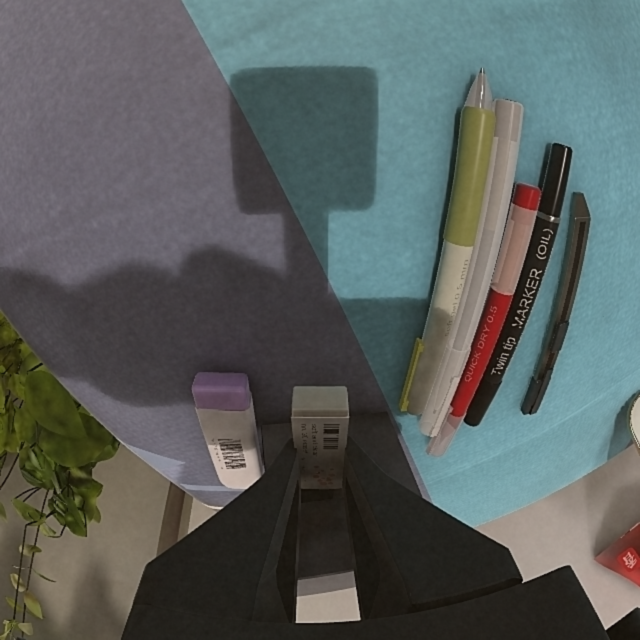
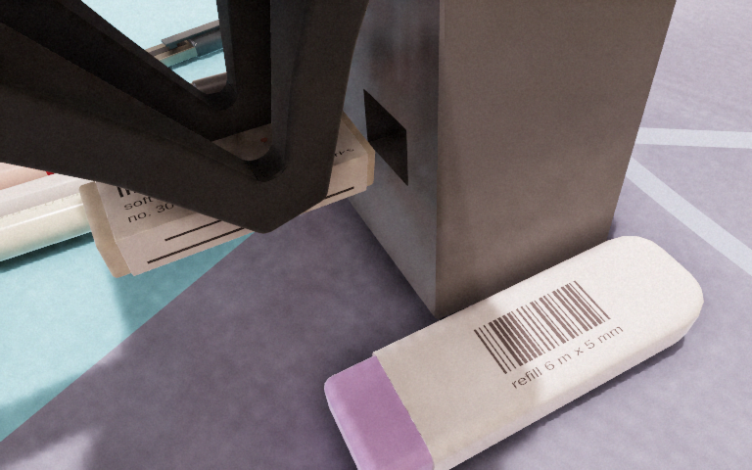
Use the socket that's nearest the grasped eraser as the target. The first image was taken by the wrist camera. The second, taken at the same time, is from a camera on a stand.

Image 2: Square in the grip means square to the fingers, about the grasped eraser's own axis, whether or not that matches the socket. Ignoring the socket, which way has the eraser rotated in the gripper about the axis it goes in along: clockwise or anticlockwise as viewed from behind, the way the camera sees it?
clockwise
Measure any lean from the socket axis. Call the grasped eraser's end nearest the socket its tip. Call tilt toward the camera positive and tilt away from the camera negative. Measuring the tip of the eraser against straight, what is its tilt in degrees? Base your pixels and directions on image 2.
-3°
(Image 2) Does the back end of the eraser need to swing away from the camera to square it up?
Yes
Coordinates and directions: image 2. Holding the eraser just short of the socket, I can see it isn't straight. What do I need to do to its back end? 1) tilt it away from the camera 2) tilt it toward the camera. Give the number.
1
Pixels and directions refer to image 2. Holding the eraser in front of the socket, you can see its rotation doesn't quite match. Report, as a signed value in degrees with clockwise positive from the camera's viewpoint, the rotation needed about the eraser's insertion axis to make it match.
-11 degrees
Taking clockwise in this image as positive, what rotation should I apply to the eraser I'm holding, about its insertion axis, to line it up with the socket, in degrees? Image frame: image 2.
-11°
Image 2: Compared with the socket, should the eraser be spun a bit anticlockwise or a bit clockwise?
anticlockwise
